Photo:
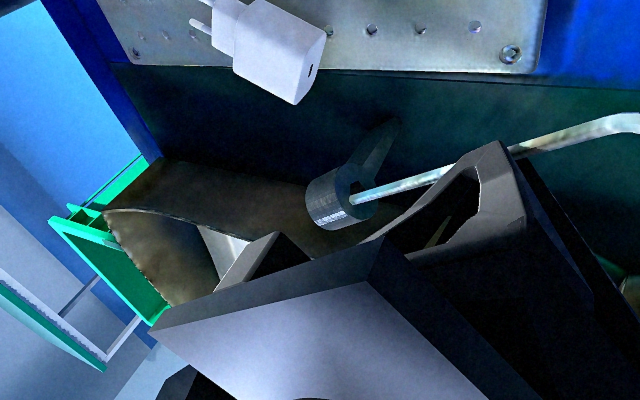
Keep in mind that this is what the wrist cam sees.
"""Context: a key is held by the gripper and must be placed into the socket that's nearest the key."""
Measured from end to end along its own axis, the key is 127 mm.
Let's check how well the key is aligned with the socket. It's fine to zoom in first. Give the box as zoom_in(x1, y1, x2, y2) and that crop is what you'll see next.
zoom_in(300, 140, 400, 240)
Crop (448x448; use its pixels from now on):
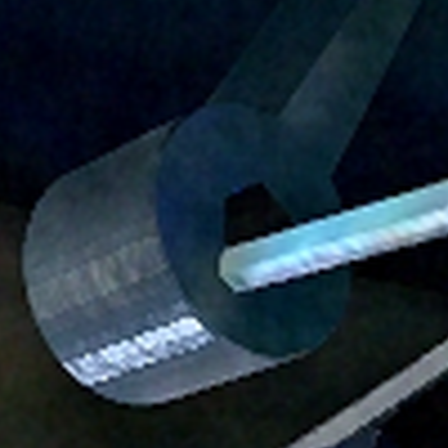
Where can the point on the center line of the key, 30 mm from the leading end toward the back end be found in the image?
[421, 215]
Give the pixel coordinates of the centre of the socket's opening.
[257, 228]
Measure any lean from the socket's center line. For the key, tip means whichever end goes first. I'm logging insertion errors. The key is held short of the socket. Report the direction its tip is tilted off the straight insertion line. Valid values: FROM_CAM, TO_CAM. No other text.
FROM_CAM
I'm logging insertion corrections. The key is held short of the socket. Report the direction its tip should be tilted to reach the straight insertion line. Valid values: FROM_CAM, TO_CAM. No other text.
TO_CAM
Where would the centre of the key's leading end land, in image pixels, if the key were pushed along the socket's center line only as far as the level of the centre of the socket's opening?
[231, 271]
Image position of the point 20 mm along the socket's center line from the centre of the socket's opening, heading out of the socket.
[384, 176]
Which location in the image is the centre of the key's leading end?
[238, 268]
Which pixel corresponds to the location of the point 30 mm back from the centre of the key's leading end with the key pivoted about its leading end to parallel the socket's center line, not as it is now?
[439, 189]
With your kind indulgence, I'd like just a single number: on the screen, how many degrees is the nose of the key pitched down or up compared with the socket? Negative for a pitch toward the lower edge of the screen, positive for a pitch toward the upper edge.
+3°
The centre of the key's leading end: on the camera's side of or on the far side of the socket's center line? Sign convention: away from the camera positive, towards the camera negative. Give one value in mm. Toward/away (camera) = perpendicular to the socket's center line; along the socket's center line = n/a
-6.6
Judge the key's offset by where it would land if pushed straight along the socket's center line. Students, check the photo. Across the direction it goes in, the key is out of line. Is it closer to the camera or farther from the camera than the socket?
Closer
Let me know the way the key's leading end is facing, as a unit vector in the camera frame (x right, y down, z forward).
[-0.53, 0.17, 0.83]
